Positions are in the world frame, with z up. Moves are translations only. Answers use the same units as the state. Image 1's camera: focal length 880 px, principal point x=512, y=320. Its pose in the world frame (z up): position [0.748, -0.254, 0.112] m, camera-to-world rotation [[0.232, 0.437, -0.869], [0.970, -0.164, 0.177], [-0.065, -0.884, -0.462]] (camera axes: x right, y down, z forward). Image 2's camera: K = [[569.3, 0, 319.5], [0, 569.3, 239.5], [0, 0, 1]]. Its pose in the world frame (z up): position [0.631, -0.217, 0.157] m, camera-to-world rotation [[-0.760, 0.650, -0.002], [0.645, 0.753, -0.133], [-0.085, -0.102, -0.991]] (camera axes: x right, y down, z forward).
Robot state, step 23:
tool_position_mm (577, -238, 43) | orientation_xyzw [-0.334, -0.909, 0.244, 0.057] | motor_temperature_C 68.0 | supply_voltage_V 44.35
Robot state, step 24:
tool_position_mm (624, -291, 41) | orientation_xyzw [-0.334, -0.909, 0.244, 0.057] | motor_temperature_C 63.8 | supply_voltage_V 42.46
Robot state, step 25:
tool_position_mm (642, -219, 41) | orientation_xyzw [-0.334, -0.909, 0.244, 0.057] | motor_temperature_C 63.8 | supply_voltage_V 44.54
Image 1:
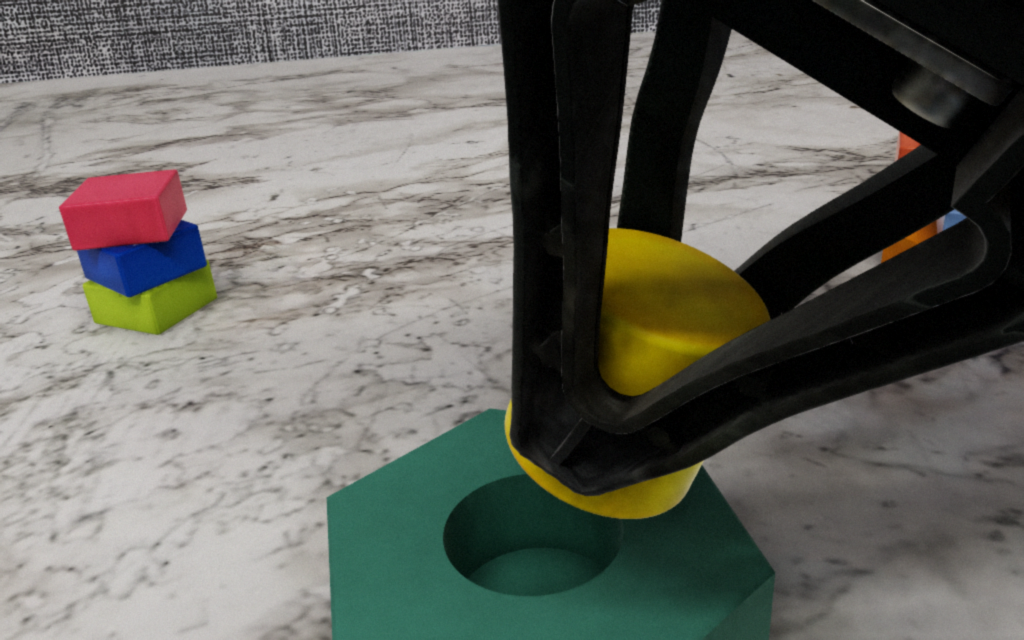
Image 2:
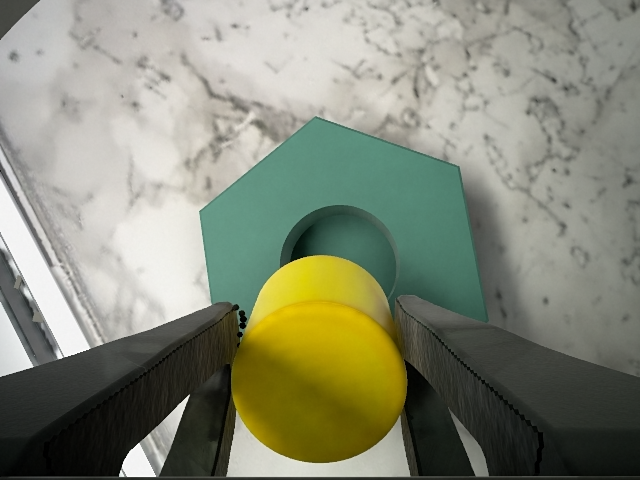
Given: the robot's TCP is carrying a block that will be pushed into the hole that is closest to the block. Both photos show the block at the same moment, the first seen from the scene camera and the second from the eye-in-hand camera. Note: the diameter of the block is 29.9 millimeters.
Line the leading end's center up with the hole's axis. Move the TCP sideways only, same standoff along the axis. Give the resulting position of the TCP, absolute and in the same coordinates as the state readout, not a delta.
(631, -228, 41)
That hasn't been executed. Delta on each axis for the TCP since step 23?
(65, 19, -2)
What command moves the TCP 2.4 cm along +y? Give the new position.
(642, -195, 41)
